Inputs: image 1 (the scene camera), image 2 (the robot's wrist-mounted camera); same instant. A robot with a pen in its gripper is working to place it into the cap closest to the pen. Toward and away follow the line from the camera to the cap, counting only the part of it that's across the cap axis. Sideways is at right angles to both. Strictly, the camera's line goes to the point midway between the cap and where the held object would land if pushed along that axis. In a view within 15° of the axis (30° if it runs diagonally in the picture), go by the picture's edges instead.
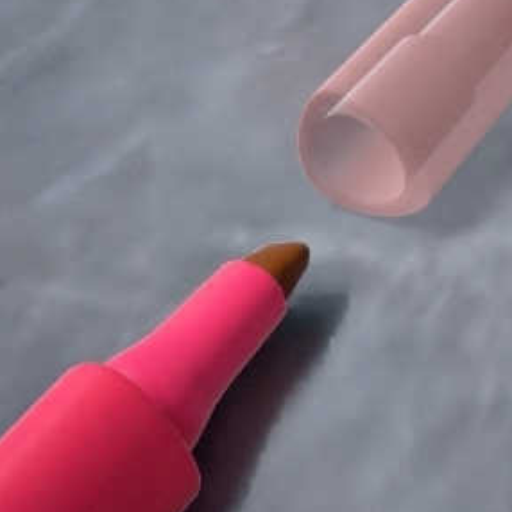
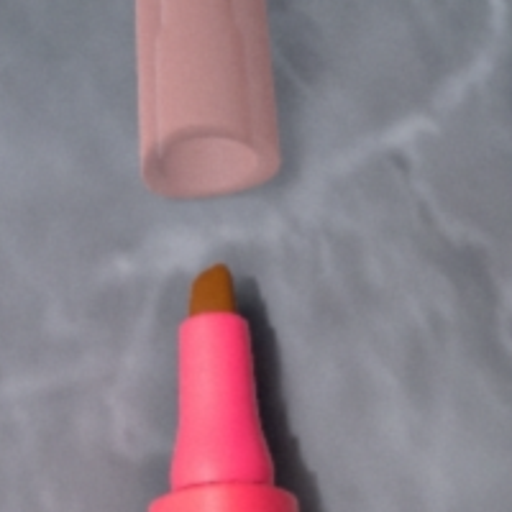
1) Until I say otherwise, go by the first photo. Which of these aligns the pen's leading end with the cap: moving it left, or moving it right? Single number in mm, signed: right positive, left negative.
-1.4

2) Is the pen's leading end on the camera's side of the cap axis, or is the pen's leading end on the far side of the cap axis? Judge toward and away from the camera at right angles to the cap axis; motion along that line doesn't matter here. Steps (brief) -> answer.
The first photo: leading end at [301, 243], cap at [357, 160]
The second photo: leading end at [214, 263], cap at [207, 165]
Let g be the gap along the axis, d the offset away from the first photo's camera, and s the offset to the right in the first photo
s ≈ 1.4 mm
In the first photo it looks 9.5 mm out along the axis: 0.79 g + 0.62 d = 9.5
In the second photo it looks 0.1 mm across the axis (right is positive): -0.62 d + 0.79 s = 0.1
Solving: g = 10.8 mm, d = 1.6 mm
=> Far side

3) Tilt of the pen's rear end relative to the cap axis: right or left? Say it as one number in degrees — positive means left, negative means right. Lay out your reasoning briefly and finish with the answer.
Leading end at [301, 243]
30 mm back along its center line: [103, 461]
If it were straight, that would be at [105, 464]
The difference has a component of 3.4 px left
At about 11.94 px/mm, that's 3.4 / 11.94 = 0.3 mm
Its rear end leans asin(0.3 / 30) = 1° that way, so its leading end points right
=> 1
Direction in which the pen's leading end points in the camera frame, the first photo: [0.47, -0.58, 0.66]
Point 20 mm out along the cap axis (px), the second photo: [217, 335]
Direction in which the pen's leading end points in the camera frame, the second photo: [-0.05, -0.96, 0.27]
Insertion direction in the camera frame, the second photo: [-0.05, -0.96, 0.26]
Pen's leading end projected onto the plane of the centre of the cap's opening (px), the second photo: [208, 175]
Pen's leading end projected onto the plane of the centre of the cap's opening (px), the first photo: [360, 177]

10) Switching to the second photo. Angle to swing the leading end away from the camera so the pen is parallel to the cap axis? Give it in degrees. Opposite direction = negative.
-1
